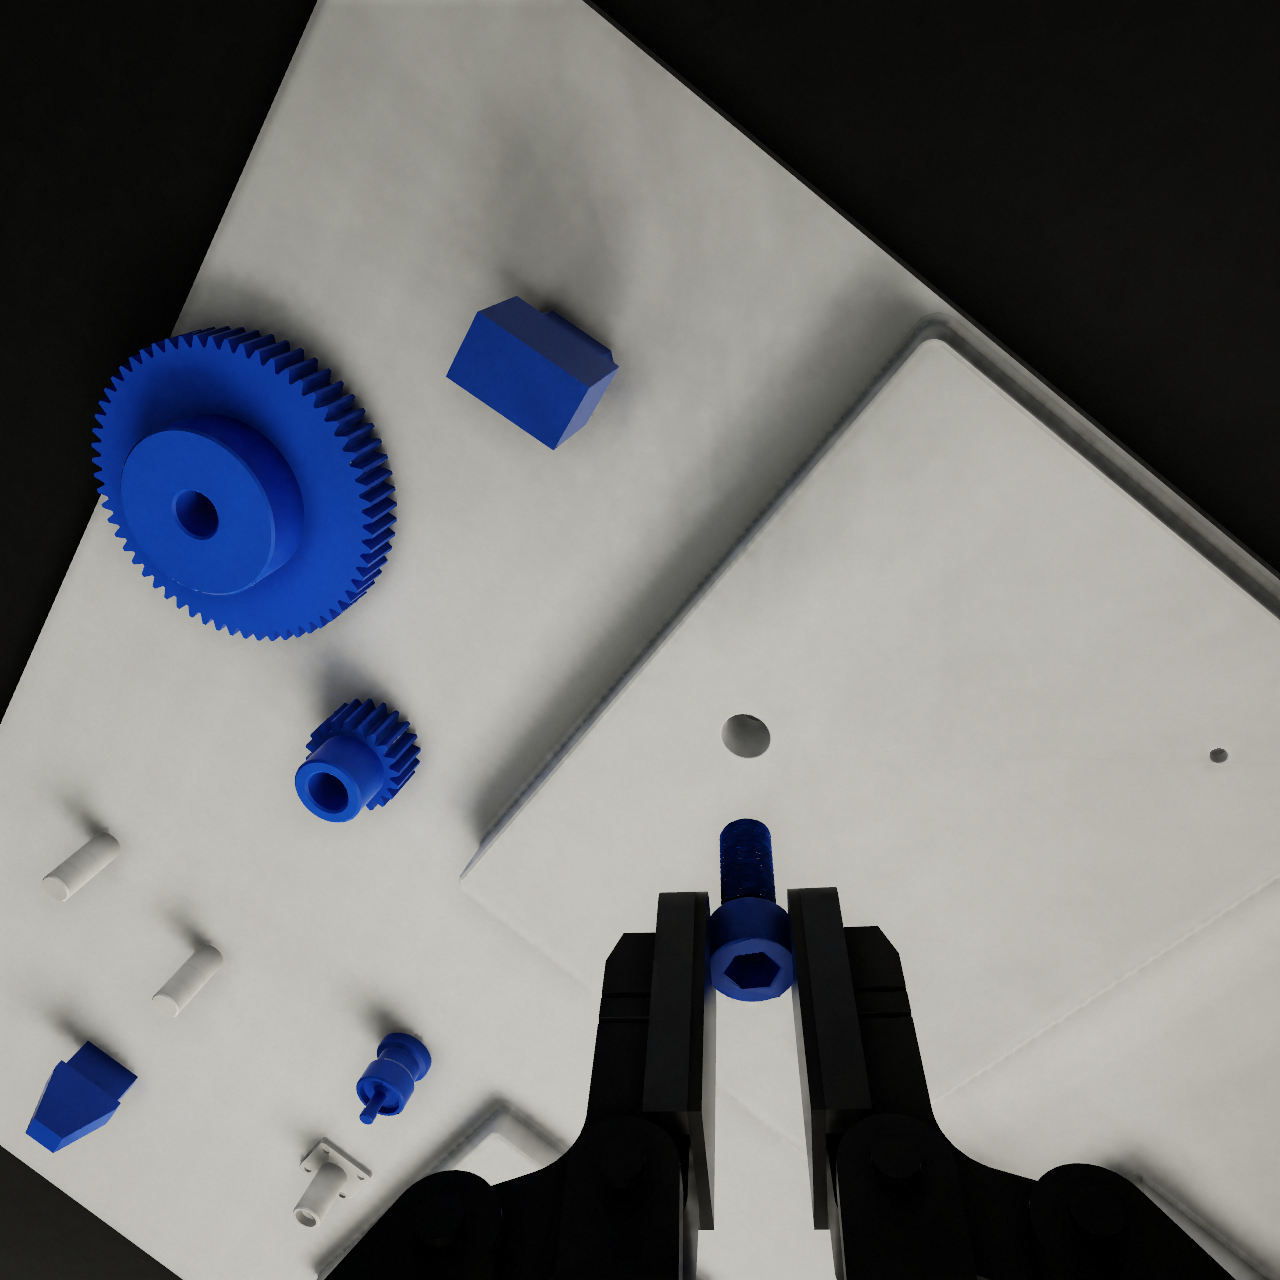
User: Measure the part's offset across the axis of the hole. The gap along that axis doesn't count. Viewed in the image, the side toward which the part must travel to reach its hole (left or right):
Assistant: Left
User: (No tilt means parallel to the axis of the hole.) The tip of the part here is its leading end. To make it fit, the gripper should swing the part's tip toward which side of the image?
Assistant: Right
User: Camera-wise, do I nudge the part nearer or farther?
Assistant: farther
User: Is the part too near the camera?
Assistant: Yes
